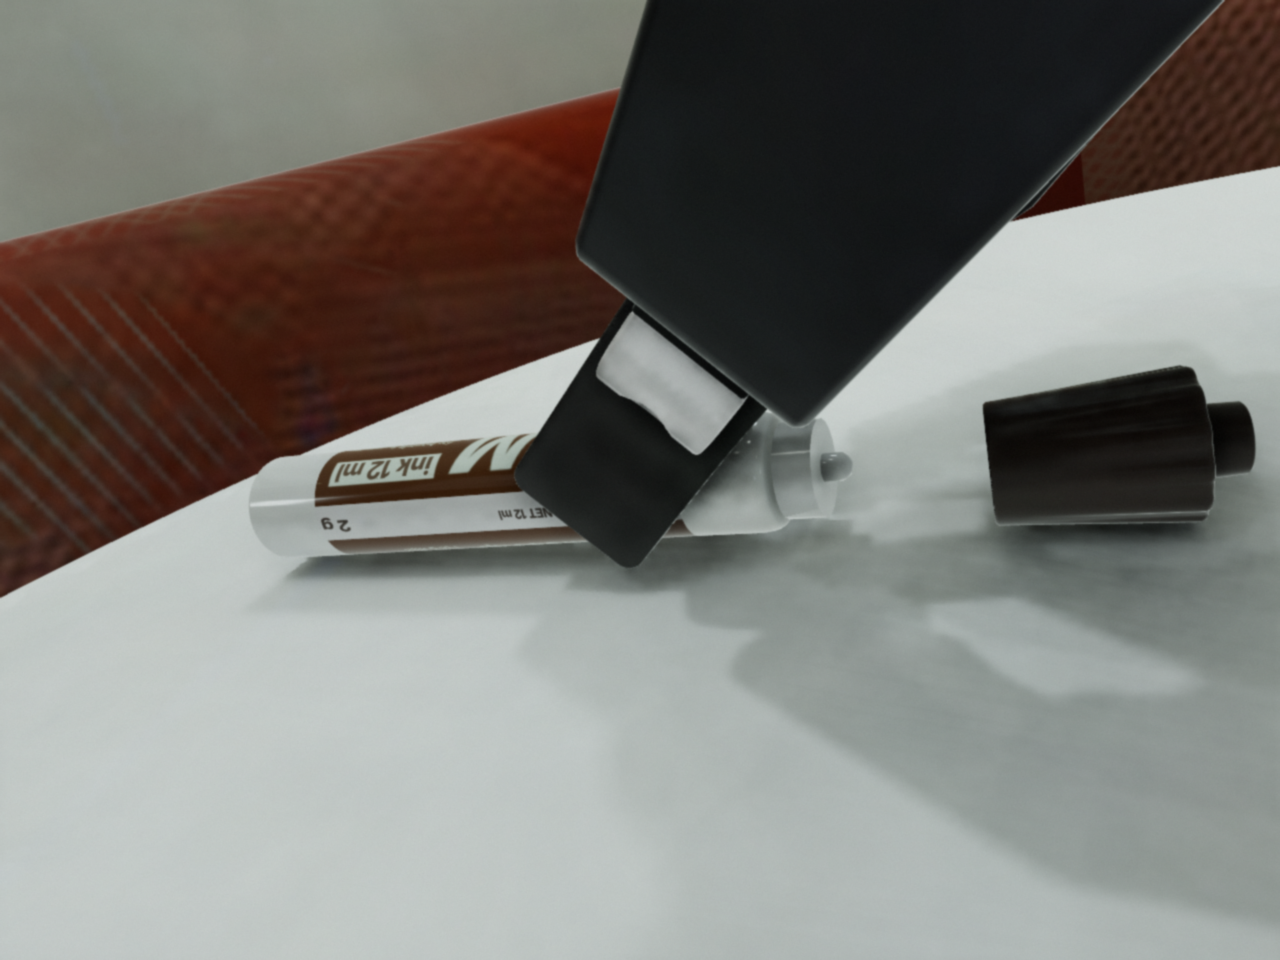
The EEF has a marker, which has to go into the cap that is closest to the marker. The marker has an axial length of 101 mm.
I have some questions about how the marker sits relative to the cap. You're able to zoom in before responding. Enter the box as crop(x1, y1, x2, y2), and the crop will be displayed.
crop(620, 270, 1020, 670)
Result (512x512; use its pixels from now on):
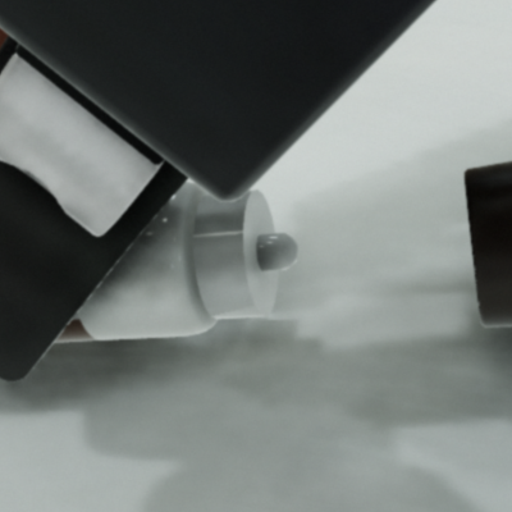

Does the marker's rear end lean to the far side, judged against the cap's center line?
Yes

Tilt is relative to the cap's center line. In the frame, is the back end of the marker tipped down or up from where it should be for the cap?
up

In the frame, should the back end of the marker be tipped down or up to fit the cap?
down
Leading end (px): (298, 249)
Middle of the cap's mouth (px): (472, 248)
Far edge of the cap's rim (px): (471, 248)
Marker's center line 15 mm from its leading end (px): (161, 260)
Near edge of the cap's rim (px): (473, 248)
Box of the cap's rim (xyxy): [464, 176, 480, 319]
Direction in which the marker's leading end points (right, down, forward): [0.90, -0.07, -0.43]
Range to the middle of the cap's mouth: 13.2 cm
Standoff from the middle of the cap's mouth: 0.0169 m
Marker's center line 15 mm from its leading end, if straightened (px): (157, 265)
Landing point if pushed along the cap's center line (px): (470, 230)
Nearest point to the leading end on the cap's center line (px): (301, 266)
